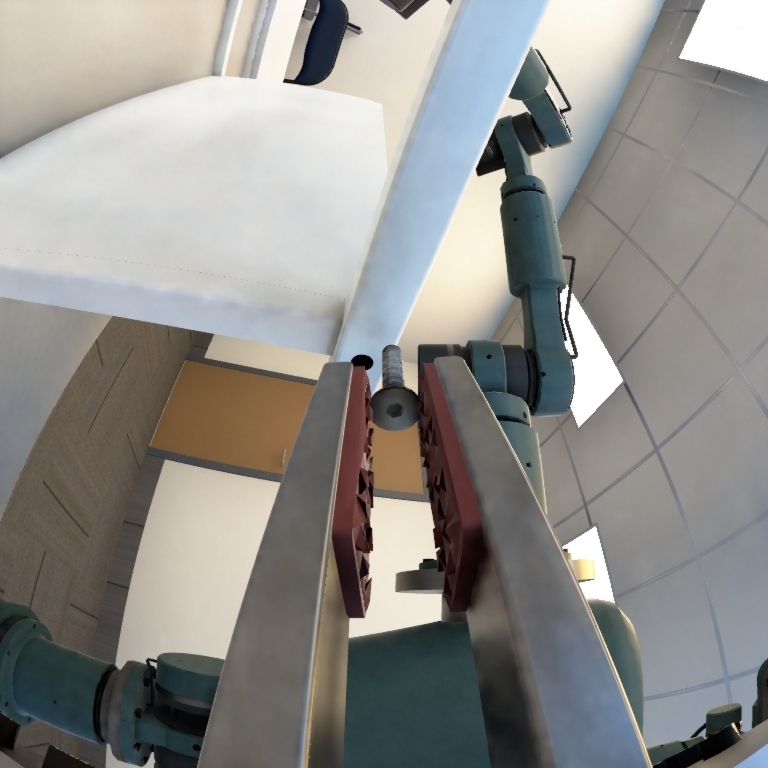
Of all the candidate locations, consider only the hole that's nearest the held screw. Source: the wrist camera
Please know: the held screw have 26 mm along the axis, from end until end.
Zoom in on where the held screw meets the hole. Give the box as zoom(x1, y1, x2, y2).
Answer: zoom(280, 230, 510, 460)
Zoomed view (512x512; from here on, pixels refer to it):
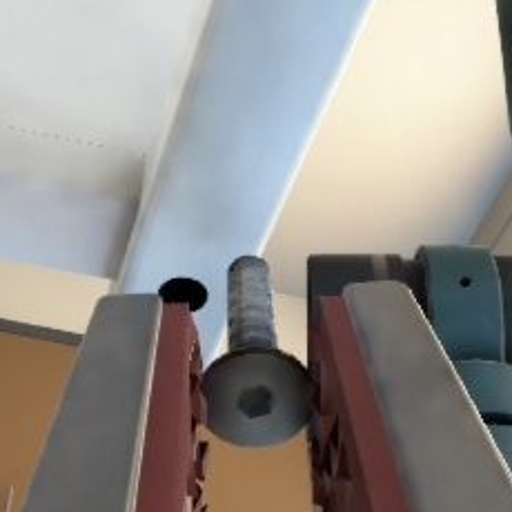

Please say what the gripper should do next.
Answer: Tilt the held screw's rear end 18° away from the viewer, pivoting on its leading end. Shift the held screw 8 mm to the left and 11 mm away from the viewer. Then guide it straight in.

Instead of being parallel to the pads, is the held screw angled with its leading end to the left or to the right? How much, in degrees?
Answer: 0°
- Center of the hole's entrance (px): (182, 295)
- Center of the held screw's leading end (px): (248, 272)
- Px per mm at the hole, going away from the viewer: 5.7
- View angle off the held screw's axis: 25°
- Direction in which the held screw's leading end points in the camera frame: [-0.01, -0.50, 0.87]
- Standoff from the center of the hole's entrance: 7 mm
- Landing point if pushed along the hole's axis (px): (247, 229)
